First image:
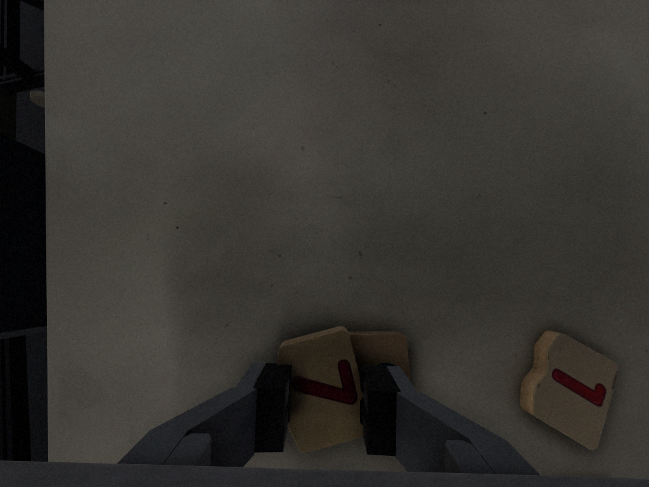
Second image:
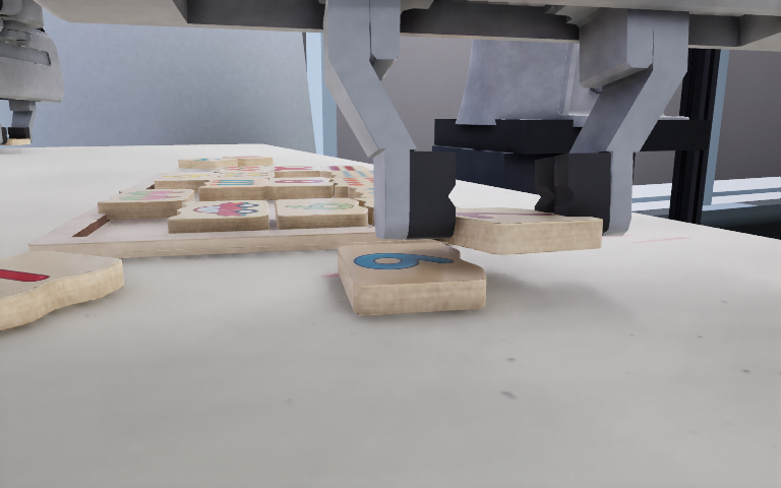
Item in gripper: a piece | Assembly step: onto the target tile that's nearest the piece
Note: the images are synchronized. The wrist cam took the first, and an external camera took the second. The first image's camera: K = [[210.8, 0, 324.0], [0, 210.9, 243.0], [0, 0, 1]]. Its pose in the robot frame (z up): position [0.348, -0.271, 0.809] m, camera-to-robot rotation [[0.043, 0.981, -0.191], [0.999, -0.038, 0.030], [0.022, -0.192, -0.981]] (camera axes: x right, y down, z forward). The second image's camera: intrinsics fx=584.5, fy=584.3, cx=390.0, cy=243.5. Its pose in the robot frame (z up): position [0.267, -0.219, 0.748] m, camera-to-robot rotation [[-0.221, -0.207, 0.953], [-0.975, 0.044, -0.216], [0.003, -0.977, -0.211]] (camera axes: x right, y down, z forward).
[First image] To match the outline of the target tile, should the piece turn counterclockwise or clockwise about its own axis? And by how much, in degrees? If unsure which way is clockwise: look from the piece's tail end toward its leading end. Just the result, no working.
13.9° clockwise
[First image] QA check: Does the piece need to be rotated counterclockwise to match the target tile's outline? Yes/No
No
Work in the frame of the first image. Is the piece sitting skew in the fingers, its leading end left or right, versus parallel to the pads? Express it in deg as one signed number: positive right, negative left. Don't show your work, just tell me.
0.1
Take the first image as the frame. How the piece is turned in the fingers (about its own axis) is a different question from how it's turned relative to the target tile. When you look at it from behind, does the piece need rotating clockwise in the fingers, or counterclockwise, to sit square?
clockwise
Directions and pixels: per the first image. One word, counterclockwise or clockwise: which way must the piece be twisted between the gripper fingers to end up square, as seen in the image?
clockwise
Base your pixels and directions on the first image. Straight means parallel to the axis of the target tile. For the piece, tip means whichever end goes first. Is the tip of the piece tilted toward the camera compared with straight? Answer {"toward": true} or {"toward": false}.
{"toward": true}
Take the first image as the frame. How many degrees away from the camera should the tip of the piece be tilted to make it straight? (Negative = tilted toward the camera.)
3.9°
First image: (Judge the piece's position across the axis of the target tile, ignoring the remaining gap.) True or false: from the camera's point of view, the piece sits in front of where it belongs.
True
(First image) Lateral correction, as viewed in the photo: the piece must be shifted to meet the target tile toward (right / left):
Right
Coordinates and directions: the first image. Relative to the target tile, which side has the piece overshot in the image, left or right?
Left
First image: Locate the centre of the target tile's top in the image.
(375, 382)
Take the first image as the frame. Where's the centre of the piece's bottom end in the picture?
(322, 381)
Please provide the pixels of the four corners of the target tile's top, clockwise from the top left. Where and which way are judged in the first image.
(338, 334), (407, 333), (415, 433), (340, 435)
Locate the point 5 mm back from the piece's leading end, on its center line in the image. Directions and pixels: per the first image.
(321, 389)
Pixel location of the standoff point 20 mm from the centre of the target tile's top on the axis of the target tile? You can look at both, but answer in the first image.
(392, 412)
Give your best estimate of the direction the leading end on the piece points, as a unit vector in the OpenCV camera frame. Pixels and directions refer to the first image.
[0.00, 0.12, 0.99]
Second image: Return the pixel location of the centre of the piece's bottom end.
(504, 240)
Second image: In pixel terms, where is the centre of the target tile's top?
(408, 260)
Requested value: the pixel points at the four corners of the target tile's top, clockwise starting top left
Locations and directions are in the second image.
(335, 245), (447, 241), (499, 279), (354, 286)
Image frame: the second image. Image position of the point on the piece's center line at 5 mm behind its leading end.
(504, 217)
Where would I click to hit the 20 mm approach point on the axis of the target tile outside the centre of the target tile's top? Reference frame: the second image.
(408, 168)
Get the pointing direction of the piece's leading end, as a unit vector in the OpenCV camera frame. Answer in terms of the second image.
[-0.01, 0.99, 0.13]
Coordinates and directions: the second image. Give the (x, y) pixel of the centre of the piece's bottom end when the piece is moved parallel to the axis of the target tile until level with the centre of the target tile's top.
(503, 259)
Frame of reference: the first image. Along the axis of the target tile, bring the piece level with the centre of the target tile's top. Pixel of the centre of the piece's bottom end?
(321, 376)
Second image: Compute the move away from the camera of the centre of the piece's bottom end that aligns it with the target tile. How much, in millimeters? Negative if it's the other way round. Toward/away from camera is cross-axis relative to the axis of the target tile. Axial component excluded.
-4
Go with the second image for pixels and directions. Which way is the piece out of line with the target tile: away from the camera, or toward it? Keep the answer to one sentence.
It is out of line away from the camera.
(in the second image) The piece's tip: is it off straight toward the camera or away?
Toward, by 4.5°.
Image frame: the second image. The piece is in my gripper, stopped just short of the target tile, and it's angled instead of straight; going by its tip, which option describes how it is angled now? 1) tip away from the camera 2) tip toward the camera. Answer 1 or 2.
2
